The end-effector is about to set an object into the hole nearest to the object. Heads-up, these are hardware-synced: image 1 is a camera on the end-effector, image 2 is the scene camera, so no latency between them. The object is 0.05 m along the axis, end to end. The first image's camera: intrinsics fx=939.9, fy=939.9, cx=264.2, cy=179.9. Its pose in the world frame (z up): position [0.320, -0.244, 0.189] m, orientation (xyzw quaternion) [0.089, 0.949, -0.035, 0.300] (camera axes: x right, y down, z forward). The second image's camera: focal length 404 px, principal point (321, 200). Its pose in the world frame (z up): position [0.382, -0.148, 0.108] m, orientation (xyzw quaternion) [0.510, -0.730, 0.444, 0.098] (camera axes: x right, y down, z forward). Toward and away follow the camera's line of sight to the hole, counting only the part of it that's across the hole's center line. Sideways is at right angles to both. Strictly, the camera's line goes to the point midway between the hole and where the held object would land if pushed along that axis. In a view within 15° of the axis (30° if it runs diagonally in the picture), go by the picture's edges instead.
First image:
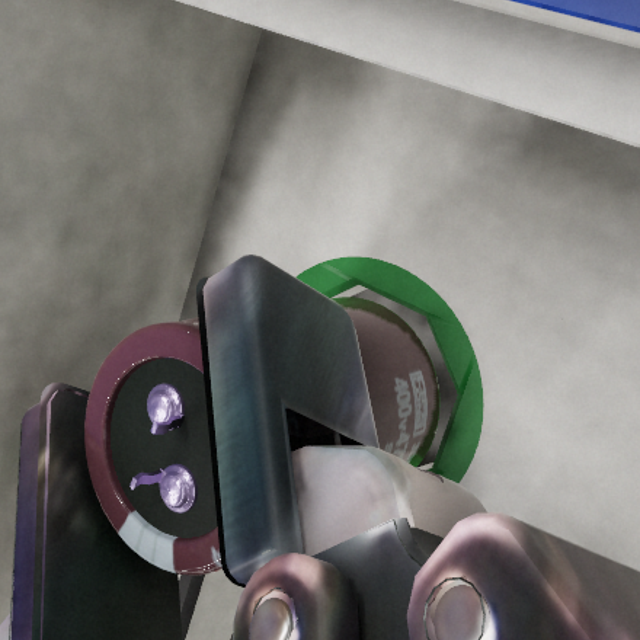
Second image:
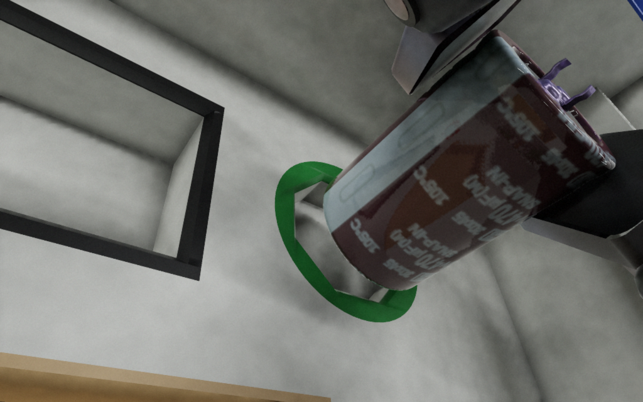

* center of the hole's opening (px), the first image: (358, 387)
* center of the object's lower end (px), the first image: (357, 390)
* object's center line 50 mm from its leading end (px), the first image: (146, 455)
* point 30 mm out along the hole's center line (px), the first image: (254, 423)
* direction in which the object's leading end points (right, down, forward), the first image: [0.58, 0.03, 0.81]
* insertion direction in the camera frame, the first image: [0.58, 0.01, 0.82]
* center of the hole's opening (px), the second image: (352, 233)
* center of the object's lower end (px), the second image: (371, 232)
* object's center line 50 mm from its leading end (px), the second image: (578, 76)
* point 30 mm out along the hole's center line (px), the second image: (448, 158)
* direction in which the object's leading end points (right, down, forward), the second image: [-0.60, 0.55, 0.57]
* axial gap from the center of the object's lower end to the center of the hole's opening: 5 mm
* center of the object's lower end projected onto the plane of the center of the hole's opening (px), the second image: (357, 242)
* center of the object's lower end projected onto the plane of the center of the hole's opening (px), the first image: (371, 385)
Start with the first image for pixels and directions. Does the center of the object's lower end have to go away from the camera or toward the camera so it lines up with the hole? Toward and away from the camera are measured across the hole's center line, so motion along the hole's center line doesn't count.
away
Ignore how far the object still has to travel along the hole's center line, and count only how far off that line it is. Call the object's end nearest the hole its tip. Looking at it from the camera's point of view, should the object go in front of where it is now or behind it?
behind
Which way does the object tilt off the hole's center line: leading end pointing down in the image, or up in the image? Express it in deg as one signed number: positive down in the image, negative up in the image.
1
